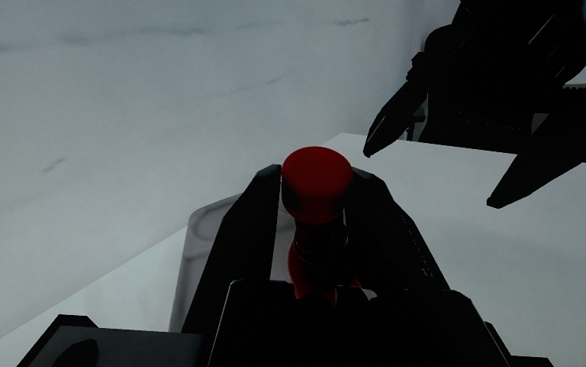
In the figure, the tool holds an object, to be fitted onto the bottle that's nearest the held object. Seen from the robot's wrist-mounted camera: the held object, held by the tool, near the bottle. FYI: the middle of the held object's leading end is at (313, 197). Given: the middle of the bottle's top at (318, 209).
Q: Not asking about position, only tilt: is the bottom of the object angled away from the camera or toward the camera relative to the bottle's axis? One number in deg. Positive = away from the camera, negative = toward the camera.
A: 18
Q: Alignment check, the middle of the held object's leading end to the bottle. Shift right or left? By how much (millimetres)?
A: Right, 1.7 mm
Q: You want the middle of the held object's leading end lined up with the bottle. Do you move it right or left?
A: Right
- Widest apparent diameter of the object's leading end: 64 px
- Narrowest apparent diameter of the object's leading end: 50 px
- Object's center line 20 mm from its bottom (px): (317, 167)
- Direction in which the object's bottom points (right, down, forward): [-0.03, 0.65, 0.76]
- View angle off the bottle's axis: 52°
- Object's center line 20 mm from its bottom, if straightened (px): (308, 159)
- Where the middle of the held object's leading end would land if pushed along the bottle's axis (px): (314, 209)
